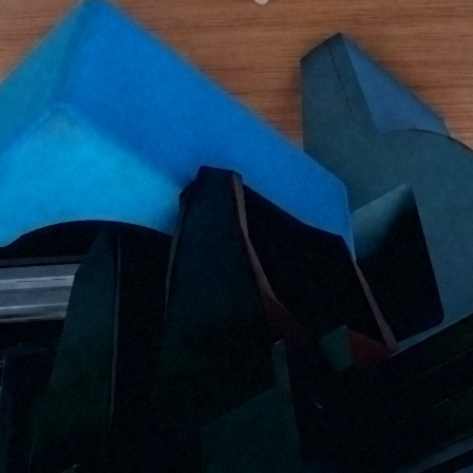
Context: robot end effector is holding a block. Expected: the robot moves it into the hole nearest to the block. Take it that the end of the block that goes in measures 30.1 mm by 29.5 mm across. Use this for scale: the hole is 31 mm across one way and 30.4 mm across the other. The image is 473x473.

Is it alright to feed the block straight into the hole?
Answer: No. Swing the block's rear end 8° toward the bottom of the picture and 9° nearer to the camera, pivoting on its leading end. Roll it 5° clockwise, as seen from its rear end. Shift the block 6 mm toward the top of the picture. Then push it straight in.

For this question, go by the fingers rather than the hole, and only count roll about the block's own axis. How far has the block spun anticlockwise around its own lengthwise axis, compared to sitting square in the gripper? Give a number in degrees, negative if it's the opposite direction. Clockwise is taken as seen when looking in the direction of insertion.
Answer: 0

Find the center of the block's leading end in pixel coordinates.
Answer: (296, 281)

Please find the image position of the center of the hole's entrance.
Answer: (362, 278)

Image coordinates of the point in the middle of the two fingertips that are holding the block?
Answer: (198, 215)

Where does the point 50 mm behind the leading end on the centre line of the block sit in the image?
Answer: (73, 125)

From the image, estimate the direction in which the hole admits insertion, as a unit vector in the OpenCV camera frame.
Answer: [0.65, 0.39, 0.65]

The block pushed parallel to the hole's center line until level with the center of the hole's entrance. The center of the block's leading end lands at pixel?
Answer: (348, 306)

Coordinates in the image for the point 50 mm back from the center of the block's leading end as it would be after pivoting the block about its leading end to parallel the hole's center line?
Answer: (67, 172)

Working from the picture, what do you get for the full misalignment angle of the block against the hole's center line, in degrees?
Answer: 12°
